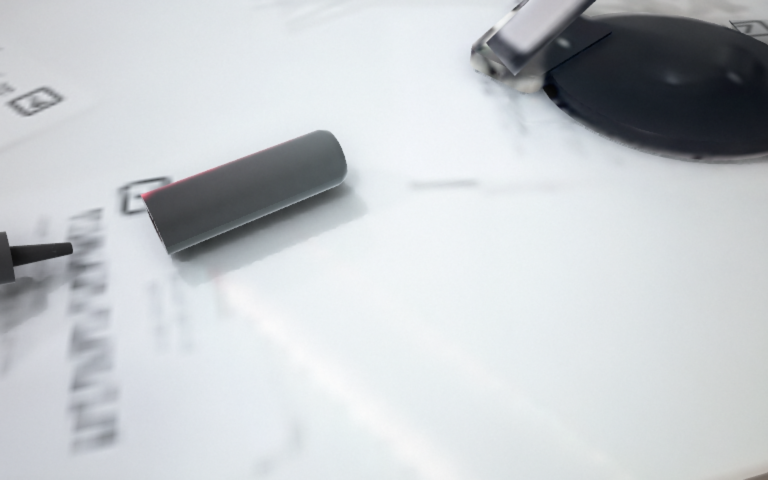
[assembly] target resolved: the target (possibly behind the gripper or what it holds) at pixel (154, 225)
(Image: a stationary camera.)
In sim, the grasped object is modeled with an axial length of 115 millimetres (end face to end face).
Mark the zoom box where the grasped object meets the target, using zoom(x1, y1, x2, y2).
zoom(0, 110, 230, 340)
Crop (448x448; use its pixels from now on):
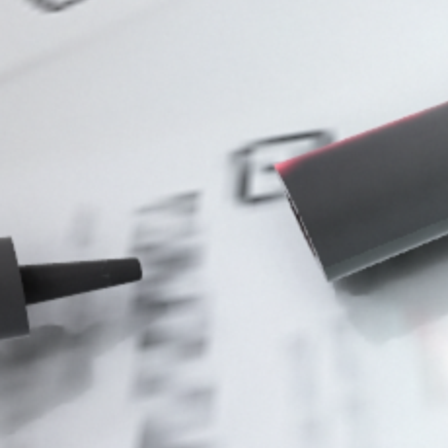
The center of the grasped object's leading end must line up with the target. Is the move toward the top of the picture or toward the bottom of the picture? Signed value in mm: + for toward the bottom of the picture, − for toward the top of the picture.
2
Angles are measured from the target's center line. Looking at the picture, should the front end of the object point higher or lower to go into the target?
higher
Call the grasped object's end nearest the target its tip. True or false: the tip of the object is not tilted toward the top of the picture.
True
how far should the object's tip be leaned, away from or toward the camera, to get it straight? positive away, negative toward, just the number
-12°
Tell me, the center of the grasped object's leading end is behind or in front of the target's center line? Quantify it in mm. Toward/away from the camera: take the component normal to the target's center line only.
Can't tell exactly from this view: probably between 2 mm in front and 24 mm behind. A closer look or another angle would help.
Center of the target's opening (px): (300, 224)
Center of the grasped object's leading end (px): (140, 268)
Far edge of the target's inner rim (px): (299, 224)
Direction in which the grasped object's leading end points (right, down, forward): [0.80, -0.15, 0.58]
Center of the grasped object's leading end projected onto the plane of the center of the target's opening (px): (291, 210)
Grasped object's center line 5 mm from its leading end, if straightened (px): (96, 285)
